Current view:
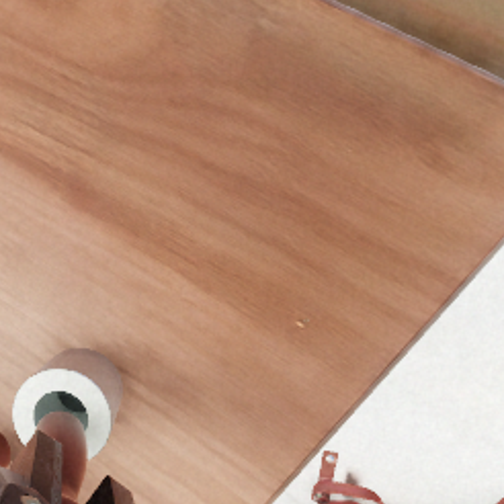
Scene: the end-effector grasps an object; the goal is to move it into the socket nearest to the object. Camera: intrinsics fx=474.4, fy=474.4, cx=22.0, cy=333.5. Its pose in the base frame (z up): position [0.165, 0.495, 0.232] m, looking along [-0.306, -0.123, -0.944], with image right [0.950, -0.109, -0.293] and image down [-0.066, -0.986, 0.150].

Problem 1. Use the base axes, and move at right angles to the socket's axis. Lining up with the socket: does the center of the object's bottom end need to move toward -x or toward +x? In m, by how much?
0.000 m
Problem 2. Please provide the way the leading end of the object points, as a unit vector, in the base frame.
[-0.20, 0.02, -0.98]
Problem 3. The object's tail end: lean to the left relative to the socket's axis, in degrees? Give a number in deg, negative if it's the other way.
-11.4
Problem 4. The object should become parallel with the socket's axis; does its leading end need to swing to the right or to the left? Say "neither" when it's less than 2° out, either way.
right
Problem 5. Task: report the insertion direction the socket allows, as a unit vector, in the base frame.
[0.00, 0.00, -1.00]
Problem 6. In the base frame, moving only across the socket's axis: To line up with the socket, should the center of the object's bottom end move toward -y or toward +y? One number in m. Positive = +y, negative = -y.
0.005
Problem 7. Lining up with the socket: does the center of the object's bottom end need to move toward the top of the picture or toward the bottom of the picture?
up
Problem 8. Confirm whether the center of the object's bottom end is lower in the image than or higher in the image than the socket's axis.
lower
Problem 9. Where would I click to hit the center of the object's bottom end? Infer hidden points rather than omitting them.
[59, 434]
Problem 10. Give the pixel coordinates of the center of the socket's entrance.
[60, 418]
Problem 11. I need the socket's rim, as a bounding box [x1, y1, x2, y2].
[33, 390, 88, 445]
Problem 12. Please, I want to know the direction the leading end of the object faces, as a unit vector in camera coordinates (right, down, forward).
[0.10, -0.15, 0.98]
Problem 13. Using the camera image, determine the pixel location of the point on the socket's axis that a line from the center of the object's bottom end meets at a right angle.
[58, 420]
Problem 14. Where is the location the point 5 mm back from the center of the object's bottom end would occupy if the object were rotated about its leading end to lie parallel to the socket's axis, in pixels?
[56, 439]
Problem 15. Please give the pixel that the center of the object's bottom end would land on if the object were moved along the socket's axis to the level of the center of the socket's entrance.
[61, 431]
